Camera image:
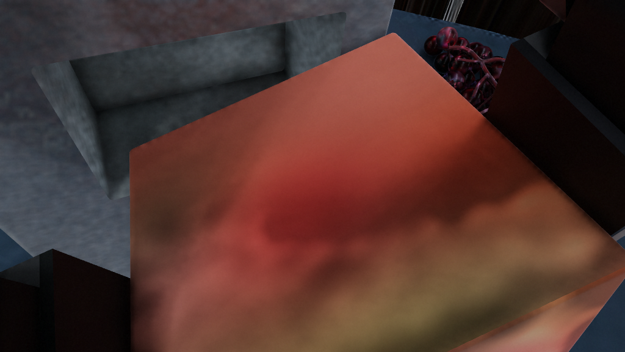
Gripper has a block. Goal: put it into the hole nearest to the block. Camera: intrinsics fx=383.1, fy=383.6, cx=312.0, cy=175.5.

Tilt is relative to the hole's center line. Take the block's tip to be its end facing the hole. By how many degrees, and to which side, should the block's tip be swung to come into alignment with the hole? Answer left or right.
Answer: 4 degrees, left

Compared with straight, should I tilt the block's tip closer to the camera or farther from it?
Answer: Closer to the camera.

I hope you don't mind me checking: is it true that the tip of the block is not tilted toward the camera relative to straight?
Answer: Yes

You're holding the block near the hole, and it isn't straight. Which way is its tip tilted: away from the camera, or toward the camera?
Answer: away

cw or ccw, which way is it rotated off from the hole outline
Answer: ccw

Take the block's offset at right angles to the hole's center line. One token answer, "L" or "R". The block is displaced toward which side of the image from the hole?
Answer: R

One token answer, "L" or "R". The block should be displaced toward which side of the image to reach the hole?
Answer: L

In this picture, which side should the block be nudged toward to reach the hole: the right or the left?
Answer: It should be nudged toward the left.

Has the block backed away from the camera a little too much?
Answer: Yes
